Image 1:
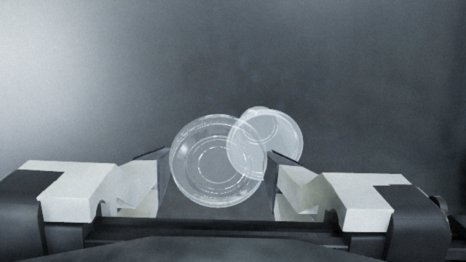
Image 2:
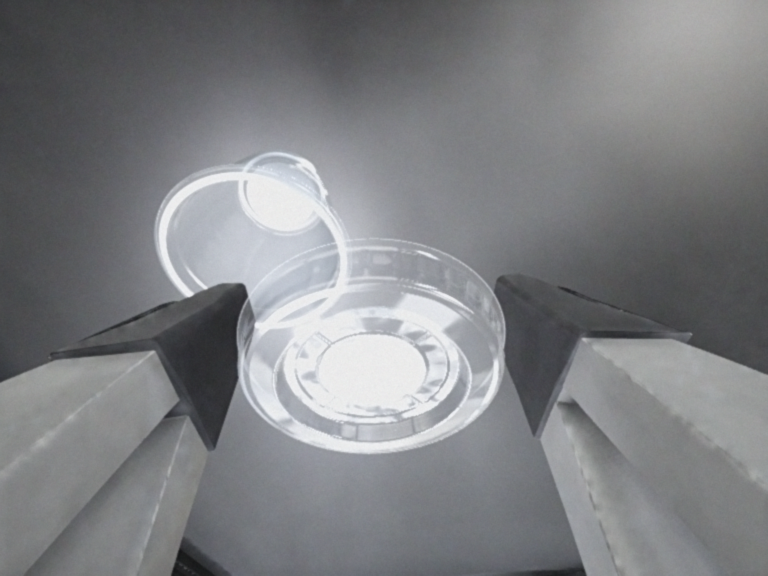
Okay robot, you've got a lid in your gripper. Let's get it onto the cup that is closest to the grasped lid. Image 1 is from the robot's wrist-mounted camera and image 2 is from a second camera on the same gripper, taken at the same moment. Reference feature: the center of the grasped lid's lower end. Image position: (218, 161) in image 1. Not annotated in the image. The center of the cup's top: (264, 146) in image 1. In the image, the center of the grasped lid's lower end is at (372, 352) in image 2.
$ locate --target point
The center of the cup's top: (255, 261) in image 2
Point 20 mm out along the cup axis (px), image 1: (269, 162)
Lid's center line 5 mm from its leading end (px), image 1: (218, 165)
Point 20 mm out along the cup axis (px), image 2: (232, 321)
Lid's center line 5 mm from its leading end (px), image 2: (372, 374)
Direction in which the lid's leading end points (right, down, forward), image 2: [-0.03, -0.61, 0.79]
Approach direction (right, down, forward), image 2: [-0.03, -0.61, 0.79]
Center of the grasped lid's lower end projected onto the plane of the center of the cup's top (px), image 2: (371, 268)
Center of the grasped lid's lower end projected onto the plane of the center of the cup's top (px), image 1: (218, 140)
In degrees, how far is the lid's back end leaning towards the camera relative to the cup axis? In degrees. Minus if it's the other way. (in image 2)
0
